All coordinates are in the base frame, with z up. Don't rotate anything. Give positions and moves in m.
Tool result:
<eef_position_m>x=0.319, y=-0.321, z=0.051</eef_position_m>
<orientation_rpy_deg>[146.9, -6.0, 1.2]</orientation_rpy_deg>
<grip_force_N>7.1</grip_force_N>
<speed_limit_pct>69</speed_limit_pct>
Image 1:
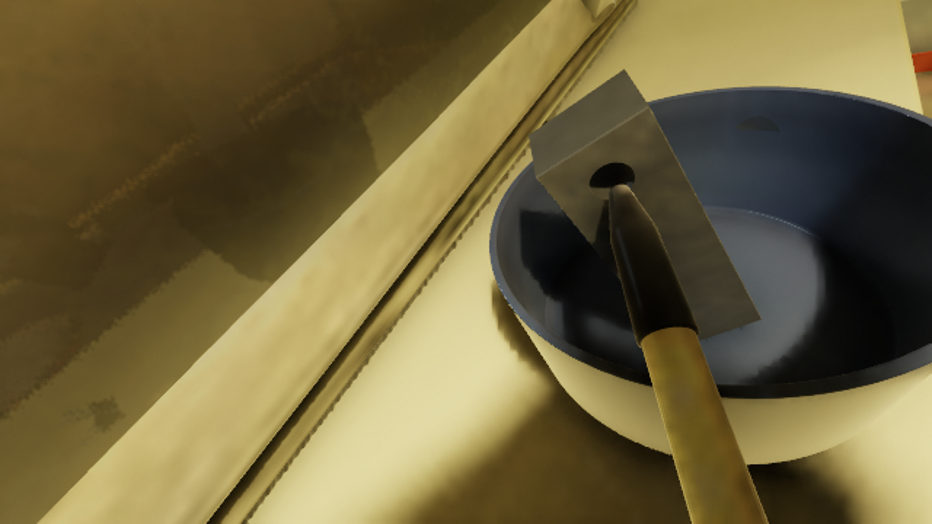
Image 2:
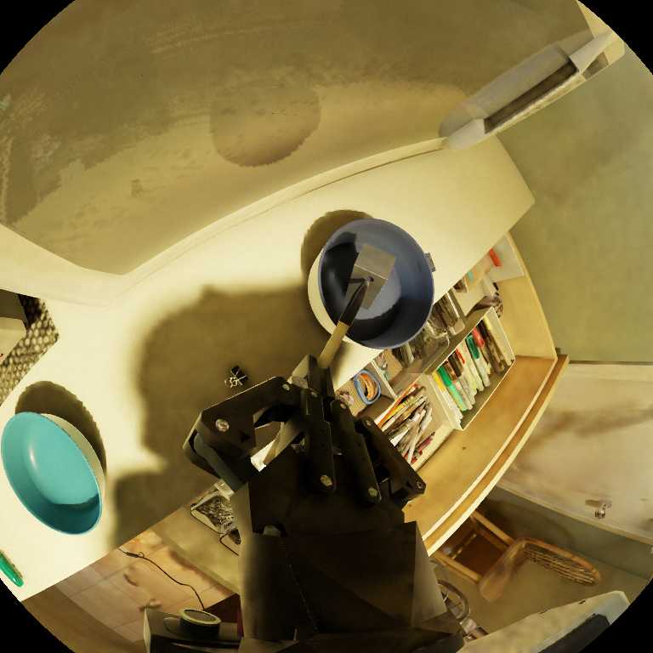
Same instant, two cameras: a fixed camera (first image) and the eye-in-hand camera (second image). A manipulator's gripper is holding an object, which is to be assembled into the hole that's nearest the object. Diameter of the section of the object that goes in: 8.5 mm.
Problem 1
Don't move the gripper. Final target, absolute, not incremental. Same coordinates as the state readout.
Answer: x=0.319, y=-0.321, z=0.051
